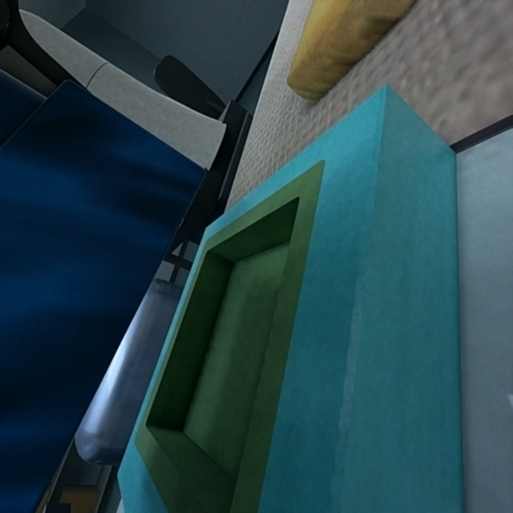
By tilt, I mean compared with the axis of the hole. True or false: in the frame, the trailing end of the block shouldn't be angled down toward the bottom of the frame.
False

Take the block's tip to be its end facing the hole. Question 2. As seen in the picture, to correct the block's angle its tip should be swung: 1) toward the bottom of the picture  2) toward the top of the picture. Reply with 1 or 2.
2

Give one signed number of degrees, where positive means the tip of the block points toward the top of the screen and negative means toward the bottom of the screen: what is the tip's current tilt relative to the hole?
-4.4

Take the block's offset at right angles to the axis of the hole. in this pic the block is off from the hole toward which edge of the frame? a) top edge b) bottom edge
b

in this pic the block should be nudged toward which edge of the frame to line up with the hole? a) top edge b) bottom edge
a

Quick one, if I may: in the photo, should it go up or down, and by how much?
Up, 10.1 mm

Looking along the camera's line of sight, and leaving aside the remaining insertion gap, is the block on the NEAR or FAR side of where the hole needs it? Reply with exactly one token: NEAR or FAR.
NEAR

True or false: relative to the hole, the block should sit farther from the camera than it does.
True
